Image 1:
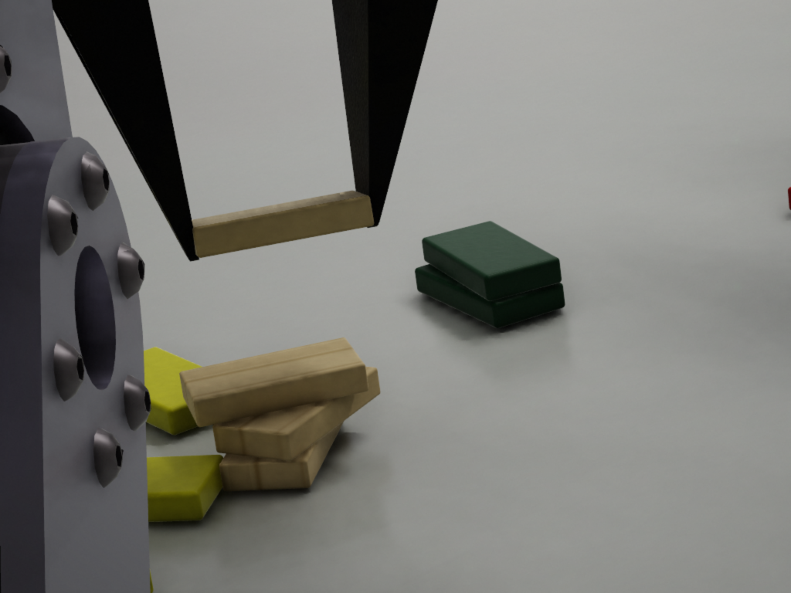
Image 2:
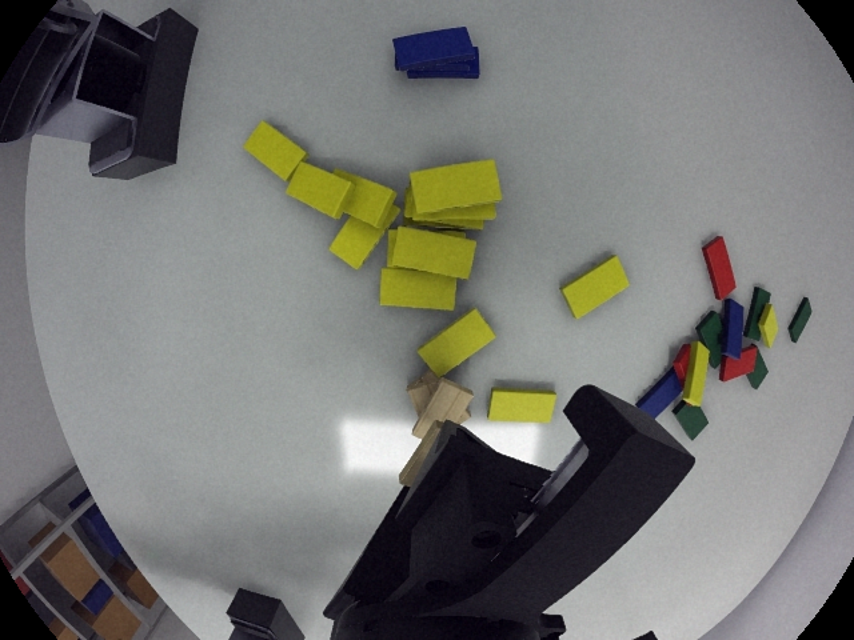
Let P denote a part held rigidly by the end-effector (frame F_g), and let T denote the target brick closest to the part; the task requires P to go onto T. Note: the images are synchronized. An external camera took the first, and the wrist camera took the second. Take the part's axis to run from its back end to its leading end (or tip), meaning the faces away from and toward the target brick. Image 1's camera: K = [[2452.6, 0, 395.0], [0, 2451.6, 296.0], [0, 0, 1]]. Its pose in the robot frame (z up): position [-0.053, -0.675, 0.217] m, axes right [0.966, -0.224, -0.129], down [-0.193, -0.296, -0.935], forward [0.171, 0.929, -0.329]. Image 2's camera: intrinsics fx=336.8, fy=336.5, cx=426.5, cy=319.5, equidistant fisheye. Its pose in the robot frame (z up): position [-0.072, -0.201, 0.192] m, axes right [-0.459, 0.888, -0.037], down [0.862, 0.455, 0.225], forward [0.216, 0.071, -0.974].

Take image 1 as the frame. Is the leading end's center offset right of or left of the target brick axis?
Right
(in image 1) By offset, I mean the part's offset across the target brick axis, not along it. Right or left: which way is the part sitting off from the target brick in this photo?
right
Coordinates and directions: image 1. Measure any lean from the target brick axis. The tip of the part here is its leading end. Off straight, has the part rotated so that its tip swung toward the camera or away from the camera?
Toward the camera
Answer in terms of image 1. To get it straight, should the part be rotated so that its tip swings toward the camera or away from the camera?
Away from the camera
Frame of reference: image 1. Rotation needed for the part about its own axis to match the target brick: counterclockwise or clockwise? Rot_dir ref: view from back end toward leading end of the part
Counterclockwise
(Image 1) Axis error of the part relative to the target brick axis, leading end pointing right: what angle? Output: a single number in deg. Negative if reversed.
1
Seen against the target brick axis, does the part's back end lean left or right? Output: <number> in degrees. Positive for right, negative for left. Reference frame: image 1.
-1
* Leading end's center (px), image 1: (280, 238)
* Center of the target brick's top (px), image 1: (271, 367)
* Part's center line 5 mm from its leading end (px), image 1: (277, 216)
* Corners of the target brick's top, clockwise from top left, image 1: (177, 371), (345, 335), (366, 363), (192, 400)
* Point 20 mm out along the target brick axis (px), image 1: (258, 285)
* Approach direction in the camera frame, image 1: [0.13, 0.94, 0.33]
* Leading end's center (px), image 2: (433, 454)
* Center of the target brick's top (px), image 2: (441, 416)
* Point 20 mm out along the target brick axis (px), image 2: (441, 435)
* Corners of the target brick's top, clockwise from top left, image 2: (441, 380), (474, 395), (441, 448), (410, 435)
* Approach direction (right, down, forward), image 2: [0.04, -0.22, 0.97]
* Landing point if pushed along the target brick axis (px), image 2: (434, 424)
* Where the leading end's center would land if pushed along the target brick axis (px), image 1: (299, 363)
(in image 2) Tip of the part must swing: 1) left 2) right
2
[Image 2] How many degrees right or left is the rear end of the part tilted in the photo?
10° right.
